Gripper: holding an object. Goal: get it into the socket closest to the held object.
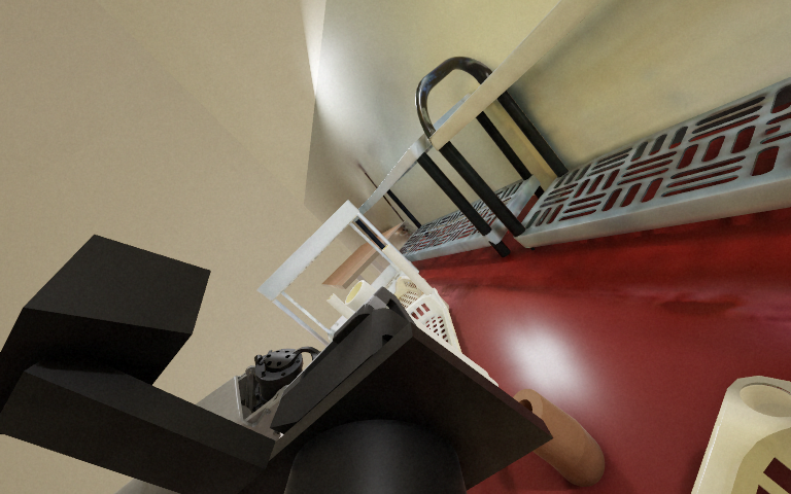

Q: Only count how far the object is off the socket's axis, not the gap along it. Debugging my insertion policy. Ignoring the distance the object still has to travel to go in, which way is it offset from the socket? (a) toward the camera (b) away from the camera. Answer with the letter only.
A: b

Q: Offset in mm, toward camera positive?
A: -3 mm

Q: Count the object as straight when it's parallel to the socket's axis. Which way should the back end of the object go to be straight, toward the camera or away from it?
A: Away from the camera, by 19°.

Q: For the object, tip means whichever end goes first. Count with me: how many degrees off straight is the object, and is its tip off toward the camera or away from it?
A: 19 degrees, away from the camera.

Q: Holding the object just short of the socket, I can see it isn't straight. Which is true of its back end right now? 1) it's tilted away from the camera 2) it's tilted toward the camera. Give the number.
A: 2
